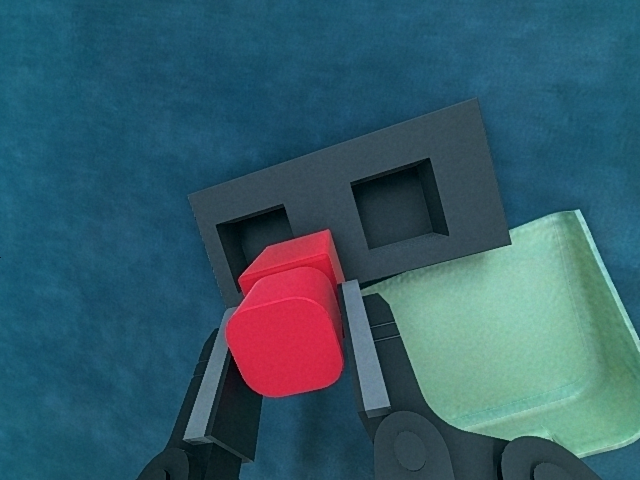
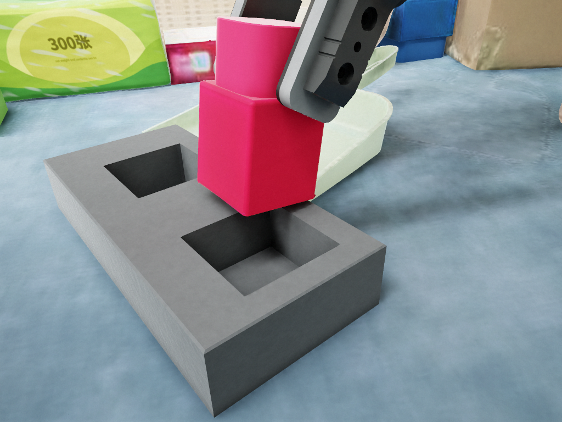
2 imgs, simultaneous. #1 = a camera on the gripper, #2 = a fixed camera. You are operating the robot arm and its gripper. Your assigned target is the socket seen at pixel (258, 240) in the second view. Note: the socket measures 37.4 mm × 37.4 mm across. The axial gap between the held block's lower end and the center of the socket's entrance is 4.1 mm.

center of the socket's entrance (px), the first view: (260, 249)
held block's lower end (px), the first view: (307, 268)
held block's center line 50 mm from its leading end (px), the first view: (289, 332)
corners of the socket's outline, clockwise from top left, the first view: (215, 224), (283, 203), (305, 275), (238, 293)
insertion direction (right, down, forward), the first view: [0.10, -0.12, 0.99]
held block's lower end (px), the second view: (255, 190)
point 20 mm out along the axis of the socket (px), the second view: (255, 186)
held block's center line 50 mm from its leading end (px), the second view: (266, 48)
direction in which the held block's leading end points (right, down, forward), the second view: [-0.09, 0.89, 0.44]
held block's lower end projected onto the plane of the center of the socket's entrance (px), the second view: (256, 200)
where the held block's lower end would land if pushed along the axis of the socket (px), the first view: (308, 266)
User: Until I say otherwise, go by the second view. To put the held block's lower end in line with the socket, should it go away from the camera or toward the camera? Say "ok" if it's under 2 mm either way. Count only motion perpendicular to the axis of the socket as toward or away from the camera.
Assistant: toward
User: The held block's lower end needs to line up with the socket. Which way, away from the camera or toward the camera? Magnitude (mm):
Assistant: toward, 25.9 mm
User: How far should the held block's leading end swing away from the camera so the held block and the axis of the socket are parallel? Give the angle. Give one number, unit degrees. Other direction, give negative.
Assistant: 5
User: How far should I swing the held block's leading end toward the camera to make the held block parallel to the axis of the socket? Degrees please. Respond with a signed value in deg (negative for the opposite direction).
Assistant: -5
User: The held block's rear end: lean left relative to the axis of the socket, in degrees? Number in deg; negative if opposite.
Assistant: -7
